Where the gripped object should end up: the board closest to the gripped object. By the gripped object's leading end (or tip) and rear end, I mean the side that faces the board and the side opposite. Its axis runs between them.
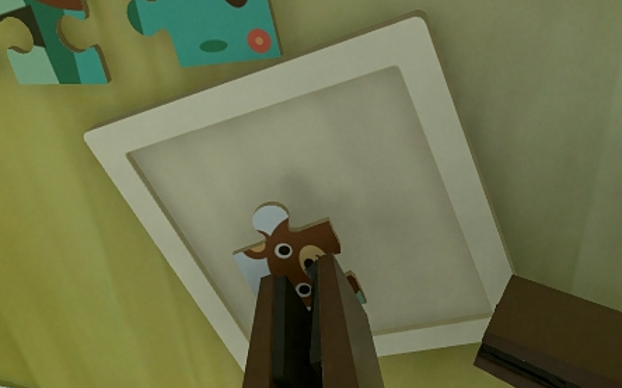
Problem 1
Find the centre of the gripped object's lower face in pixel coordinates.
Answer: [301, 275]
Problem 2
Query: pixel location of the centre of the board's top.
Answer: [315, 232]
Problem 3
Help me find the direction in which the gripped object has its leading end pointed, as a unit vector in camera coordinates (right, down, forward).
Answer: [0.00, -0.46, 0.89]
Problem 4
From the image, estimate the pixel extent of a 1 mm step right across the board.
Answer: 3.2
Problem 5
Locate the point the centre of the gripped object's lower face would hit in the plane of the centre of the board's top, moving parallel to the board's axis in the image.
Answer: [316, 235]
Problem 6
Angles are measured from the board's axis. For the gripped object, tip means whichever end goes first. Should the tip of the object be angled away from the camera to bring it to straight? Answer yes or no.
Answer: no
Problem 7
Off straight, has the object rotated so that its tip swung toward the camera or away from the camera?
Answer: Away from the camera
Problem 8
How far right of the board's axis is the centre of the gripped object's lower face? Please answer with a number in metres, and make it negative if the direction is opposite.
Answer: +0.001
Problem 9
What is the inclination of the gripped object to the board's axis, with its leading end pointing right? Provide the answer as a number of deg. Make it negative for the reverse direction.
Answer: -8
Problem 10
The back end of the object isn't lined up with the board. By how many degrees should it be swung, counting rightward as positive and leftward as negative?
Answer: -8°
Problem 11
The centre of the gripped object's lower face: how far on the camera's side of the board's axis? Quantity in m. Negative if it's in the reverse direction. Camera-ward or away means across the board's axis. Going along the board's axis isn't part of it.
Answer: -0.001
